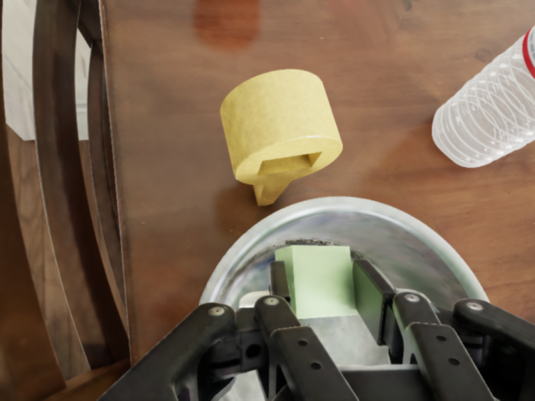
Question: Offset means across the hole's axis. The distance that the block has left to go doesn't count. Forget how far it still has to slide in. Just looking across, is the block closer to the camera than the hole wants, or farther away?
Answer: closer
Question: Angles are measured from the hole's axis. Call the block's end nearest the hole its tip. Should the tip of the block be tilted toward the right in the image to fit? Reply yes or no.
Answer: no
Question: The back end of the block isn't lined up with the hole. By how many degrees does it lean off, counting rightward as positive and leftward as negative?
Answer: -10.8°
